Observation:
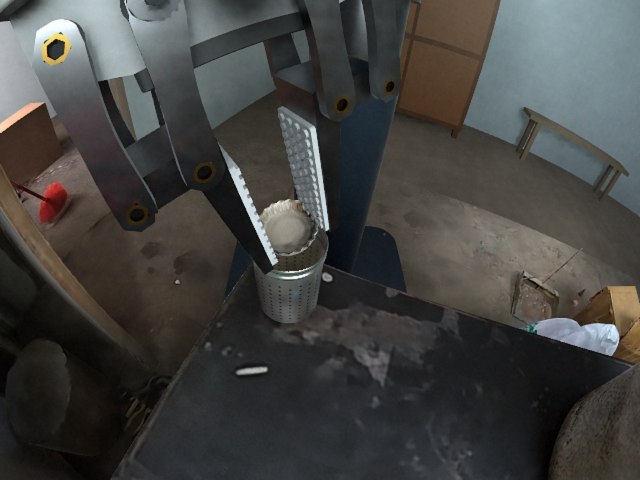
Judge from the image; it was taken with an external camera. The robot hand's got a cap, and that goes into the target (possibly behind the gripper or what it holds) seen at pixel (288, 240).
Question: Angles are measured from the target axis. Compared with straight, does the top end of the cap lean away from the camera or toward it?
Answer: toward

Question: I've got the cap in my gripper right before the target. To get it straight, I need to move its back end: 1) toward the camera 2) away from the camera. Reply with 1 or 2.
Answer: 2

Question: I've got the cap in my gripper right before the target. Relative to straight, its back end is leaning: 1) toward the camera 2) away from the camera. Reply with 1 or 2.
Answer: 1

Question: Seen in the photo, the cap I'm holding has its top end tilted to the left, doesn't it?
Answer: Yes

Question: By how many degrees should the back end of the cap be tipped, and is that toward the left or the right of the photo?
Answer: 9°, toward the right.

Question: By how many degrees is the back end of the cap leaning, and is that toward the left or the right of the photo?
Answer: 9°, toward the left.
